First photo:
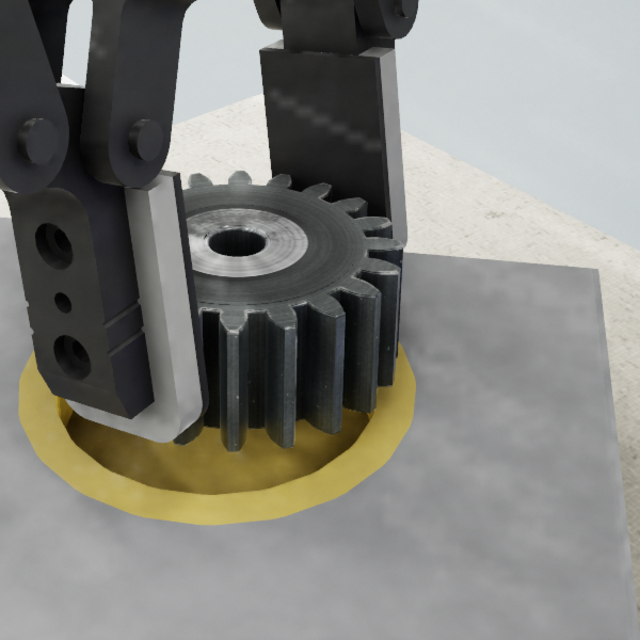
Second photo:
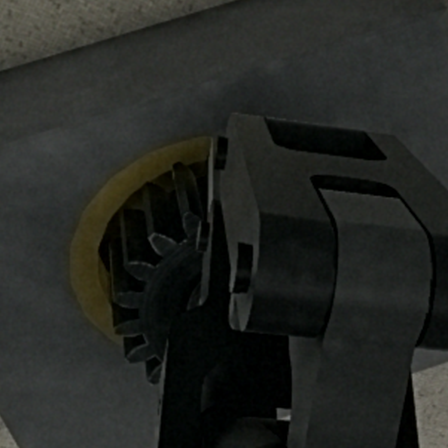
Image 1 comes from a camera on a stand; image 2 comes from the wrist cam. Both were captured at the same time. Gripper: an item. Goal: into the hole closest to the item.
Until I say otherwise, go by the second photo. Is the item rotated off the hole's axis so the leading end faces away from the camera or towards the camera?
Away

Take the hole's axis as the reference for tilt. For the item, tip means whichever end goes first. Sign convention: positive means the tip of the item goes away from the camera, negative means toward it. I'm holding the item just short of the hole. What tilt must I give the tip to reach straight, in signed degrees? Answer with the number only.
-4

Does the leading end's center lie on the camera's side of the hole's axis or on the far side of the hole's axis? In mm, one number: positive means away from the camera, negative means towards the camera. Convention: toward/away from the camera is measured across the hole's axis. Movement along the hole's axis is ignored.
-3.2

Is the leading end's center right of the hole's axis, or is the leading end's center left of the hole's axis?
Right

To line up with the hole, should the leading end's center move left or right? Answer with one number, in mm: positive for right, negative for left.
-2.7

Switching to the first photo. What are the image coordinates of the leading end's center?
[237, 352]

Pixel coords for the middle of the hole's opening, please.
[215, 379]

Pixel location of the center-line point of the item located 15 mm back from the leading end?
[237, 270]

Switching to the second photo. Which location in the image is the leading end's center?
[226, 251]

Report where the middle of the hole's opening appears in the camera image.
[215, 256]

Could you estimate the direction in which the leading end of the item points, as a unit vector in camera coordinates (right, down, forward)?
[-0.22, -0.44, 0.87]

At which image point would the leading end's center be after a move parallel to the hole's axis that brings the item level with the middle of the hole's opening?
[224, 242]

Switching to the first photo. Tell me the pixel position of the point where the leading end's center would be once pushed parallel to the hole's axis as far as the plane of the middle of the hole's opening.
[237, 369]

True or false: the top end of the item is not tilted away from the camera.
False

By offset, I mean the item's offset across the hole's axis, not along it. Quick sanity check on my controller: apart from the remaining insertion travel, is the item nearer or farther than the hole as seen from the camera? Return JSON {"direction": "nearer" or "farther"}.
{"direction": "farther"}

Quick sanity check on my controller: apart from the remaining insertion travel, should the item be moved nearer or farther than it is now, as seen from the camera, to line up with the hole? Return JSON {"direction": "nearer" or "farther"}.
{"direction": "nearer"}

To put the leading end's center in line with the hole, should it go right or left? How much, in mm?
3.5 mm left

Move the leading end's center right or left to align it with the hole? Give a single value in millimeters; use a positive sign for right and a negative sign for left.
-3.5
